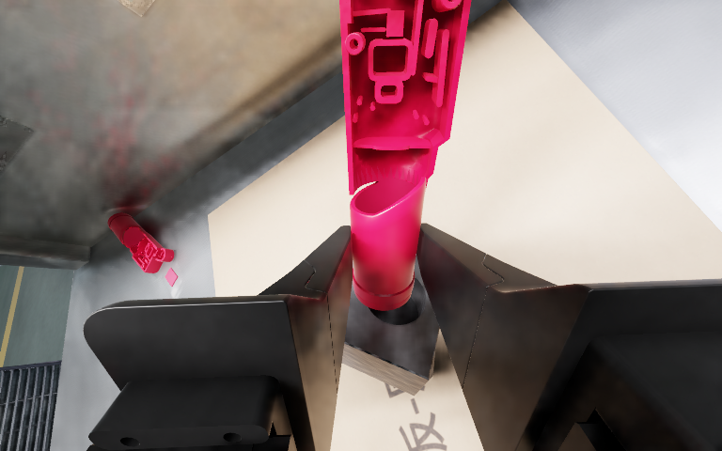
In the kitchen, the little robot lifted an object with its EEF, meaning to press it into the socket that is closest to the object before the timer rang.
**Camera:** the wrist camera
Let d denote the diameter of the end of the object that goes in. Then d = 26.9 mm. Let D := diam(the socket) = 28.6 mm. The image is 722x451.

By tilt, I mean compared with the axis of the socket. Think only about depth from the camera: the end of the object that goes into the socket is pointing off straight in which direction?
Toward the camera
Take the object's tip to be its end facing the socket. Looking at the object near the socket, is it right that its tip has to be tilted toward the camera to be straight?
No
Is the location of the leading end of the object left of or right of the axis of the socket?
Left
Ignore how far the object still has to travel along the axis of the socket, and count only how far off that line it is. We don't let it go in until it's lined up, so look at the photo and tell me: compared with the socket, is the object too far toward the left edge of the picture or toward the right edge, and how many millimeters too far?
Toward the left edge, 6 mm
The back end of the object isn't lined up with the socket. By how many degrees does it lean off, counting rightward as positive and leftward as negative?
-6°
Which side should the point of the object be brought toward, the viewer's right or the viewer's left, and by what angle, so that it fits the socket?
The viewer's left, 6°
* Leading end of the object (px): (382, 287)
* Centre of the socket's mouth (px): (395, 294)
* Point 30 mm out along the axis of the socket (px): (405, 258)
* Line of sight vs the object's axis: 42°
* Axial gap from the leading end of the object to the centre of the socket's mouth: 6 mm
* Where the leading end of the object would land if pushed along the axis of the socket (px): (381, 293)
